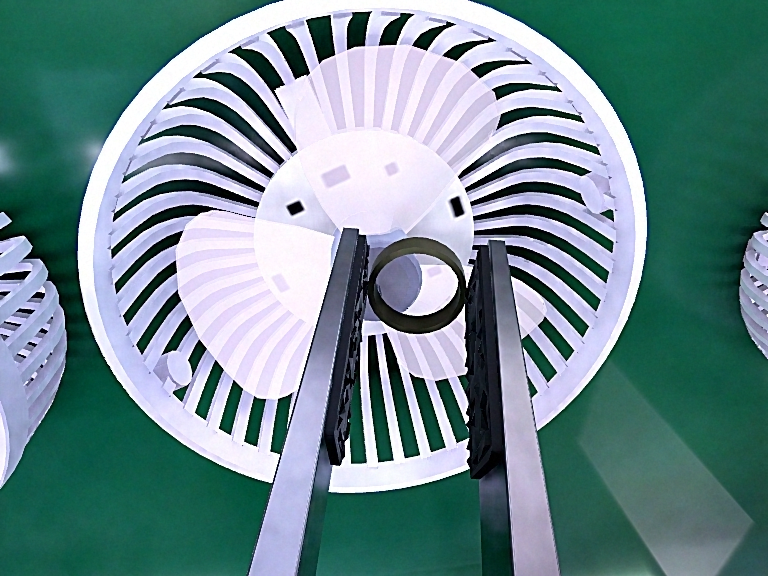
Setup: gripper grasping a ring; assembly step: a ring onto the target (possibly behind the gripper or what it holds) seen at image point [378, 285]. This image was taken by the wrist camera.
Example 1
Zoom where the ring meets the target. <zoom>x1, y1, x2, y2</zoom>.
<zoom>210, 110, 480, 380</zoom>
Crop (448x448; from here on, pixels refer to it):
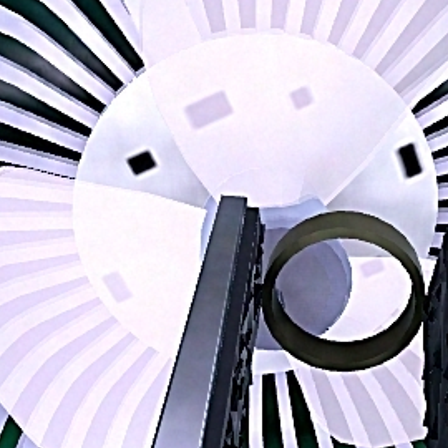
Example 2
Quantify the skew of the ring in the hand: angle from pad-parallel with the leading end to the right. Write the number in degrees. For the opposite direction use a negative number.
0
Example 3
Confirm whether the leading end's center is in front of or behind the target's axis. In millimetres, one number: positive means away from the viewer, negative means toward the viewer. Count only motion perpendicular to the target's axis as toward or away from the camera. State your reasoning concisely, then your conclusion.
Leading end at (343, 283), target at (278, 291)
Gap along the axis ≈ 10.2 mm
Pushed straight on, it lands at (333, 259)
Its miss has a component of 14.9 px toward the viewer
Scale that way ≈ 4.47 px/mm
Offset = 14.9 / 4.47 = 3.3 mm
Answer: -3.3
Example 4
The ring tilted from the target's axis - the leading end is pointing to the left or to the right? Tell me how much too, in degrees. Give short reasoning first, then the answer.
Leading end at (343, 283)
10 mm back along its center line: (342, 311)
If it were straight, that would be at (354, 311)
The difference has a component of 11.0 px to the left
At about 5.9 px/mm, that's 11.0 / 5.9 = 1.9 mm
Its tail end leans asin(1.9 / 10) = 11° that way, so its leading end points to the right
Answer: 11° right
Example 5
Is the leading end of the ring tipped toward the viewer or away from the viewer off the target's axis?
away
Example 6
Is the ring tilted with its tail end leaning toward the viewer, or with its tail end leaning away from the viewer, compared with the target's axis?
toward
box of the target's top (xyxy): [206, 223, 350, 353]
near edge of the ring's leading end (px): (324, 212)
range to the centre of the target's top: 14.0 cm
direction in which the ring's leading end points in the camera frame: [0.08, -0.48, 0.87]
